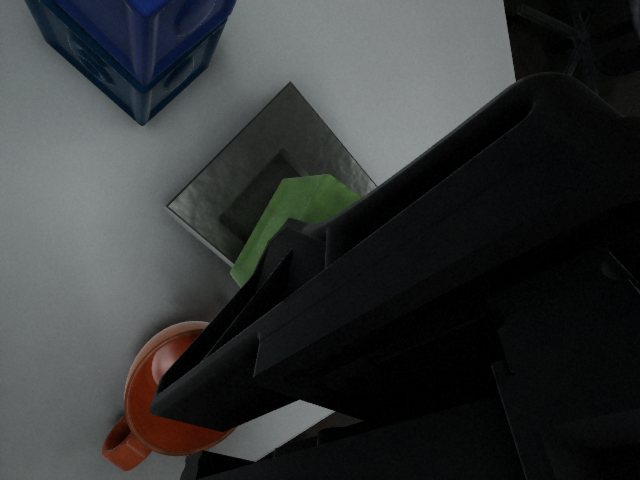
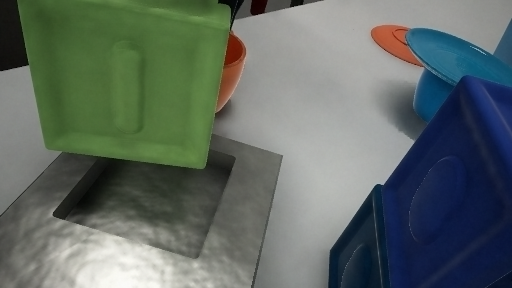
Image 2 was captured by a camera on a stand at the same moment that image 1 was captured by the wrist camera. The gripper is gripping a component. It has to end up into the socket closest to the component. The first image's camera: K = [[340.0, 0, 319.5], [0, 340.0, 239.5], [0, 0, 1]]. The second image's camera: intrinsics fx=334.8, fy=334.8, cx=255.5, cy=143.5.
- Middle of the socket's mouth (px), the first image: (286, 215)
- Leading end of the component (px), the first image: (300, 249)
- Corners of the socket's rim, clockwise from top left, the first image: (283, 146), (345, 213), (289, 284), (216, 218)
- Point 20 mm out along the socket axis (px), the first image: (301, 214)
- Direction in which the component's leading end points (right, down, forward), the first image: [-0.41, -0.13, 0.90]
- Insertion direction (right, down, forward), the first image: [-0.47, -0.03, 0.88]
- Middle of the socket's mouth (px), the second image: (157, 182)
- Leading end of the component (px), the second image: (144, 120)
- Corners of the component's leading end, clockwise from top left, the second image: (98, 79), (213, 99), (204, 172), (43, 151)
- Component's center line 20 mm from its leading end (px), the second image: (145, 76)
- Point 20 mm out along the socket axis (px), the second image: (157, 148)
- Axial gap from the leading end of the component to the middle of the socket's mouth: 19 mm
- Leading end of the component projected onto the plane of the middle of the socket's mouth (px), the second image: (145, 152)
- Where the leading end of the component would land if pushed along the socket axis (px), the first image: (286, 247)

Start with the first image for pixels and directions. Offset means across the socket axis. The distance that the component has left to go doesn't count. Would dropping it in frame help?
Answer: No

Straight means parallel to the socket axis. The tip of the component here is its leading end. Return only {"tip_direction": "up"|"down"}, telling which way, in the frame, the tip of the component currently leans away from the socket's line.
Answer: {"tip_direction": "up"}

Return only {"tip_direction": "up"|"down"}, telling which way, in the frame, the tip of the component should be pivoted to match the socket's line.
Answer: {"tip_direction": "down"}

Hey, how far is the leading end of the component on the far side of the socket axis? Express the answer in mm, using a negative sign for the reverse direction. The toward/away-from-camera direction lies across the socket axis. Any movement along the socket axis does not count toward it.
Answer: 0

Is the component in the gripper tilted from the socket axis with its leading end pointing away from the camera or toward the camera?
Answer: Away

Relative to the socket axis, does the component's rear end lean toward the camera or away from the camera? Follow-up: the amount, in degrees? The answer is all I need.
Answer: 4 degrees toward

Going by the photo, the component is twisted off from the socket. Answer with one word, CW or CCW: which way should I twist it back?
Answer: CW

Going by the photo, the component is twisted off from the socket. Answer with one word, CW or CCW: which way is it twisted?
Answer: CCW
